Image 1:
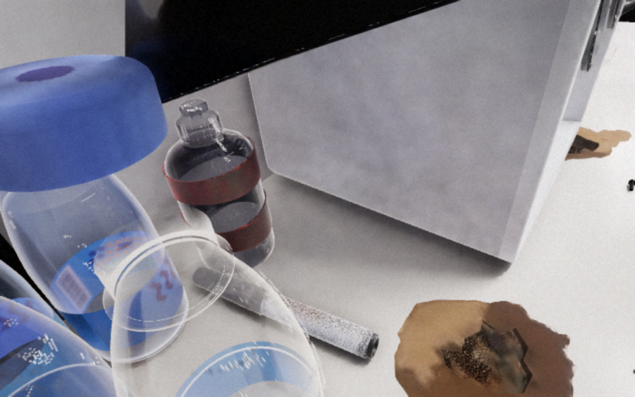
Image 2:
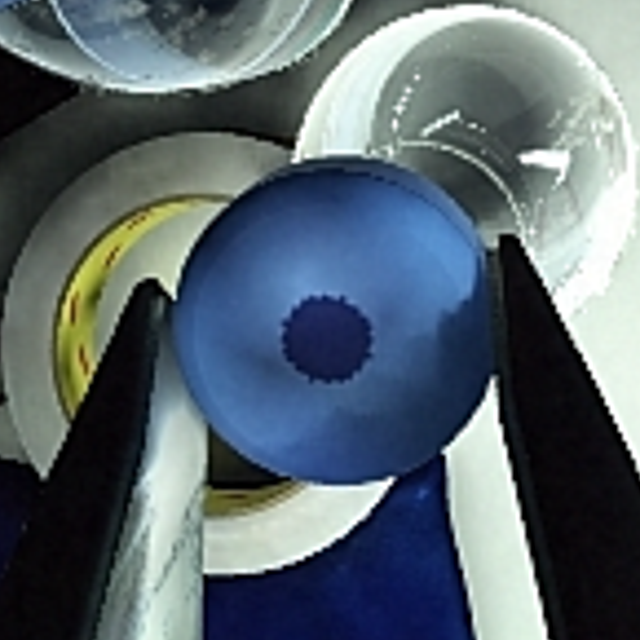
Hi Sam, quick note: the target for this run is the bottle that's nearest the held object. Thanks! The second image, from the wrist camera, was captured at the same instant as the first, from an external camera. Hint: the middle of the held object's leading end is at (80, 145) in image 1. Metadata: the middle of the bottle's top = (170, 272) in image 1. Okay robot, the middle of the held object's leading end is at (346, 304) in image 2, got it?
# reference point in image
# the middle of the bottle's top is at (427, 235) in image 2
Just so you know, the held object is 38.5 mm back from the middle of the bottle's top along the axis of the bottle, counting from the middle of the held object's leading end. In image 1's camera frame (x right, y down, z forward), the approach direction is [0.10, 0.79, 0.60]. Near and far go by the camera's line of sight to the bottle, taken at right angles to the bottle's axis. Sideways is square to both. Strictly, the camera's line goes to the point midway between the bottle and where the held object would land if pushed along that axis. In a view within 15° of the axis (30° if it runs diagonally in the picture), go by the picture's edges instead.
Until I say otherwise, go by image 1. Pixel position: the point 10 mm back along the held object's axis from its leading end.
(56, 92)
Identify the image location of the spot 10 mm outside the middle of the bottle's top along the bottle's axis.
(155, 243)
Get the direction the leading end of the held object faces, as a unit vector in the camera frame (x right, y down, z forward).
[0.03, 0.81, 0.59]
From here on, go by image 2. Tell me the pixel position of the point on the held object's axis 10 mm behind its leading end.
(333, 333)
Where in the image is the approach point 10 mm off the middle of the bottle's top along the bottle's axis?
(417, 249)
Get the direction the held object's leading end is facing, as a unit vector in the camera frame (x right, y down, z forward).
[0.10, -0.20, 0.97]
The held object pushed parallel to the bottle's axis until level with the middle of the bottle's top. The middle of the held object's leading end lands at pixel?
(399, 237)
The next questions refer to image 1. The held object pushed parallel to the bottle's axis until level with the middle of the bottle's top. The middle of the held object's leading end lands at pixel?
(156, 281)
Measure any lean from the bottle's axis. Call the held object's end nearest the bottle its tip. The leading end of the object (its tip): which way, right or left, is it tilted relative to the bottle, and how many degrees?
Left, 4°
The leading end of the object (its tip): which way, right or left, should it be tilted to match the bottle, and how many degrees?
Right, 4°
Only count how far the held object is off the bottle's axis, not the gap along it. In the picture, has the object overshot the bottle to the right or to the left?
It has overshot to the left.
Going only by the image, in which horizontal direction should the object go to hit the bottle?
Rightward
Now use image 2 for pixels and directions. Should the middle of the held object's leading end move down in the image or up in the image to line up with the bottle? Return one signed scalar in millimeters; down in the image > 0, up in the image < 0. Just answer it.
-0.4
